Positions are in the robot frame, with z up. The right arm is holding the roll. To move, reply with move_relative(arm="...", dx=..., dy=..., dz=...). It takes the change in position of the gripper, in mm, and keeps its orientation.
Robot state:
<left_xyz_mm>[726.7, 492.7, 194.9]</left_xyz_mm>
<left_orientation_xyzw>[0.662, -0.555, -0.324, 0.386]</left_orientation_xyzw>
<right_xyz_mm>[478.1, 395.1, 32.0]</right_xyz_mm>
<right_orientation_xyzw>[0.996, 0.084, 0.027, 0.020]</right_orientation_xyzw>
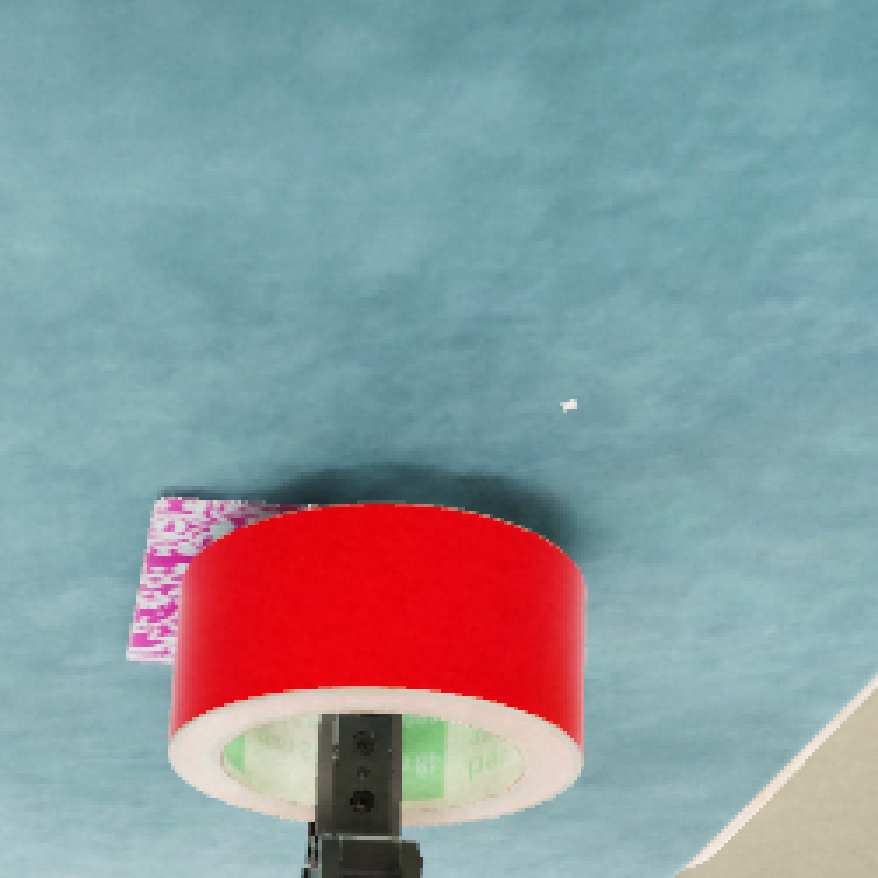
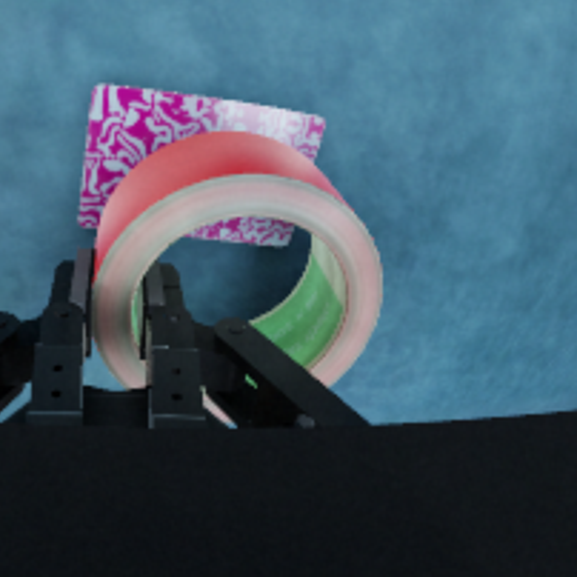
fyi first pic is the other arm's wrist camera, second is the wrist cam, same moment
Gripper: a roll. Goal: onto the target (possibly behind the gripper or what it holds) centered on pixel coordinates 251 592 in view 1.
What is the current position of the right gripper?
[478.1, 395.1, 32.0]
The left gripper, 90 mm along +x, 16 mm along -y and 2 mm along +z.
move_relative(arm="left", dx=90.0, dy=-16.0, dz=2.0)
